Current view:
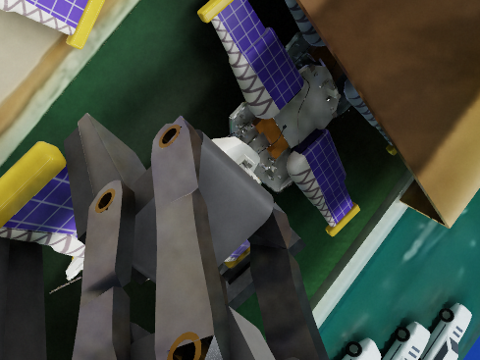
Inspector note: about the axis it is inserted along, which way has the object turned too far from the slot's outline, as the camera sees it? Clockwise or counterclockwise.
clockwise
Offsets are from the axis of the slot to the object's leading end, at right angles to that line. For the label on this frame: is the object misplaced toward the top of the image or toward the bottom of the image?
Top
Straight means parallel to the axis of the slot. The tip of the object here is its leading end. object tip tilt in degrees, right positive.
2.1
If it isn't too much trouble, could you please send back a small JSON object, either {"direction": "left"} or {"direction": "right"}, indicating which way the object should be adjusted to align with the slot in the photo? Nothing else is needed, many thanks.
{"direction": "left"}
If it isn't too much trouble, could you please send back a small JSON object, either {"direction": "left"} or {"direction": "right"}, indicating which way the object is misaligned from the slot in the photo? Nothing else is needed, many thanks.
{"direction": "right"}
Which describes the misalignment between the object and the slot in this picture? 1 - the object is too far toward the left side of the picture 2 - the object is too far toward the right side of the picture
2
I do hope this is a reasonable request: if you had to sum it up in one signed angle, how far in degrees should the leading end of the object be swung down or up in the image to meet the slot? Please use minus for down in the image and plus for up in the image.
-6.6°
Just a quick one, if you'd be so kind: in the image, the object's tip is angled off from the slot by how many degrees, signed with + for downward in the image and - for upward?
-6.6°
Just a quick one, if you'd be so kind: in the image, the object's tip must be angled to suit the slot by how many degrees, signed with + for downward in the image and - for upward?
+6.6°
